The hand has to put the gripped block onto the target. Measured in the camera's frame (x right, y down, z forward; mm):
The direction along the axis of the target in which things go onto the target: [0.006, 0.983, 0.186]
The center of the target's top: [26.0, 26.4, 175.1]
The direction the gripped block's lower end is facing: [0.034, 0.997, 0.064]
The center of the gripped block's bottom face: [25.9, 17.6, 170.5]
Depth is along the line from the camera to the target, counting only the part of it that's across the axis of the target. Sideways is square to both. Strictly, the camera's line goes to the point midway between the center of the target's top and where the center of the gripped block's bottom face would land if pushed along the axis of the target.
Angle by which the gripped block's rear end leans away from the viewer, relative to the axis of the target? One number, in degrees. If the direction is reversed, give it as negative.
7
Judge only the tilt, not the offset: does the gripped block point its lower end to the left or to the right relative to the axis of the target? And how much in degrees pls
Right, 3°
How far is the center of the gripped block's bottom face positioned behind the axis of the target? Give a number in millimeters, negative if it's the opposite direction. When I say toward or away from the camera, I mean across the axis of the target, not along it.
-3
